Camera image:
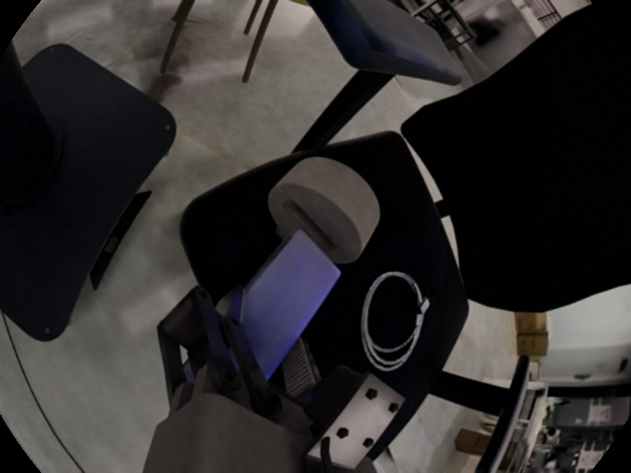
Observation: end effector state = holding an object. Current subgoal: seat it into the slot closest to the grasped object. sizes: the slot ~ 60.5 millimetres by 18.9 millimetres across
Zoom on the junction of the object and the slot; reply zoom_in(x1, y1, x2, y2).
zoom_in(170, 150, 460, 440)
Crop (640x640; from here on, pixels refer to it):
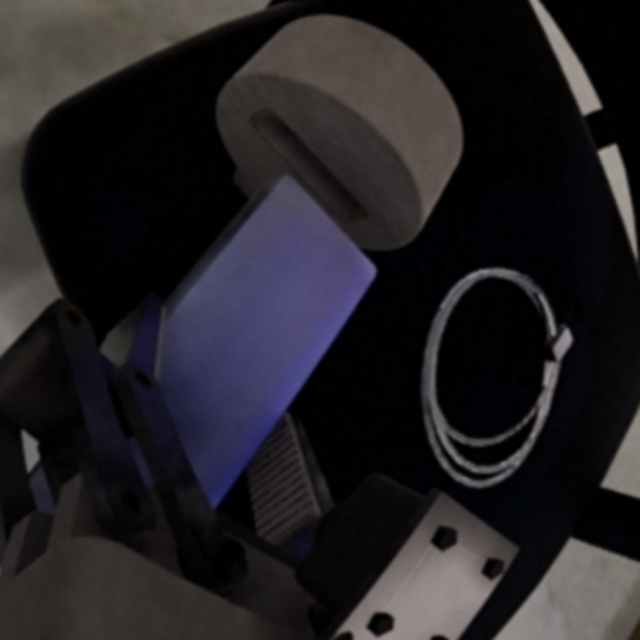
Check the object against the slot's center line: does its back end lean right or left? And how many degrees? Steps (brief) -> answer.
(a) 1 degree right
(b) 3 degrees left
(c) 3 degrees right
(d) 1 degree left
Leading end at (326, 223)
50 mm back along its center line: (252, 323)
If it were straight, that would be at (255, 325)
The difference has a component of 3.7 px left
At about 2.8 px/mm, that's 3.7 / 2.8 = 1.3 mm
Its back end leans asin(1.3 / 50) = 1° that way, so its leading end points right
=> d
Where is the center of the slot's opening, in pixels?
(312, 171)
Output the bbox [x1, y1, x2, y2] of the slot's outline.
[251, 112, 372, 223]
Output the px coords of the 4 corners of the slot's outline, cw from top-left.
(251, 124), (273, 112), (372, 218), (345, 223)
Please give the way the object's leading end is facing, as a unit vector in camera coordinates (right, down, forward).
[0.54, -0.69, 0.48]
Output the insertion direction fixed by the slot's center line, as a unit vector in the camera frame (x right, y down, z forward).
[0.51, -0.71, 0.49]
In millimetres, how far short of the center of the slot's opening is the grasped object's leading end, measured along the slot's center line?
17.2 mm
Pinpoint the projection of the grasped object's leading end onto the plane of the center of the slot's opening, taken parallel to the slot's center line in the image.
(348, 191)
